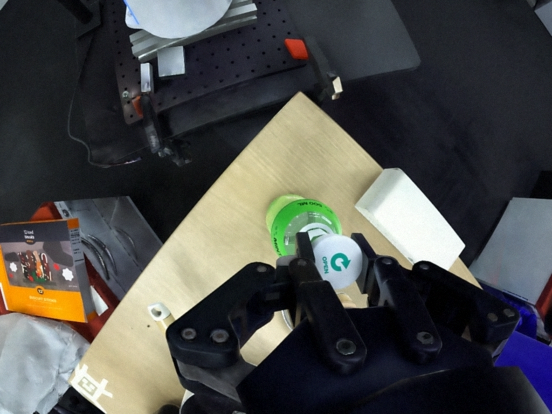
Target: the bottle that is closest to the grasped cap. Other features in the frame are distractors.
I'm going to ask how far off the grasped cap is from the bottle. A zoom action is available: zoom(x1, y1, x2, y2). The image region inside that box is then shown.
zoom(270, 180, 370, 280)
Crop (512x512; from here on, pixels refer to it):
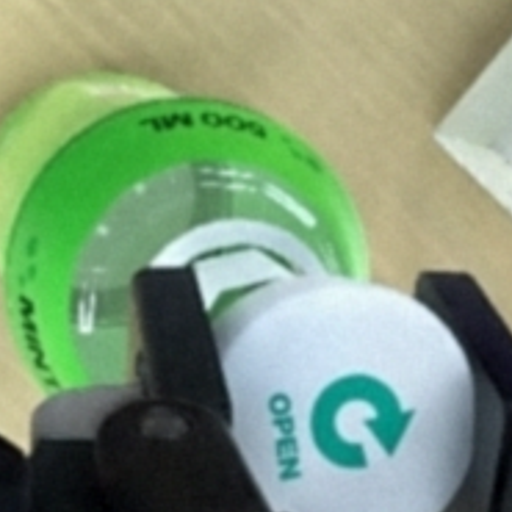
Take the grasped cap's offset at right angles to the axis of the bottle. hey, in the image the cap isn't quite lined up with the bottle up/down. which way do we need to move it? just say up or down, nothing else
down
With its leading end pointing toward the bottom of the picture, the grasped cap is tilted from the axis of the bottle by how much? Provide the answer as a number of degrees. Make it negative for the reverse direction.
+9
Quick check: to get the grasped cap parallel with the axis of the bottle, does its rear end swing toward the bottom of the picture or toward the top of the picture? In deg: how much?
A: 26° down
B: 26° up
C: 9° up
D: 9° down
D
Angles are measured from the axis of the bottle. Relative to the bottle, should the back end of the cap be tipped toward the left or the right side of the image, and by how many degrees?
Toward the right side, 4 degrees
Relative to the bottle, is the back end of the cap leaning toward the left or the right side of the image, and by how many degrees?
Toward the left side, 4 degrees
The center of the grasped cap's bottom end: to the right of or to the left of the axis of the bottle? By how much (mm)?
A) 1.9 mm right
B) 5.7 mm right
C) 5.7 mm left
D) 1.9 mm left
D
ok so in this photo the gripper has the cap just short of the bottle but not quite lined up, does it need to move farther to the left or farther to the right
farther to the right
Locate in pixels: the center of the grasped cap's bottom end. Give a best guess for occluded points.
[308, 401]
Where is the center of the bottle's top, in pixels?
[263, 354]
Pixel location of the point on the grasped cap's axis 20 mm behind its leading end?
[345, 422]
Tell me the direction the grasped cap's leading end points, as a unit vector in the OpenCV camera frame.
[0.00, 0.08, 1.00]
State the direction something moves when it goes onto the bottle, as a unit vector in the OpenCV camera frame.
[-0.06, -0.07, 1.00]
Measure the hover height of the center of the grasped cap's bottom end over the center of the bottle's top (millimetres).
31.7 mm
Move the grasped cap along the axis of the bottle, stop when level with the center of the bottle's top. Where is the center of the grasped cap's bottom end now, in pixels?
[250, 344]
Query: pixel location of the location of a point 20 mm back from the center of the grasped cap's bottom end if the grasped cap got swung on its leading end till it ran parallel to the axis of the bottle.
[356, 449]
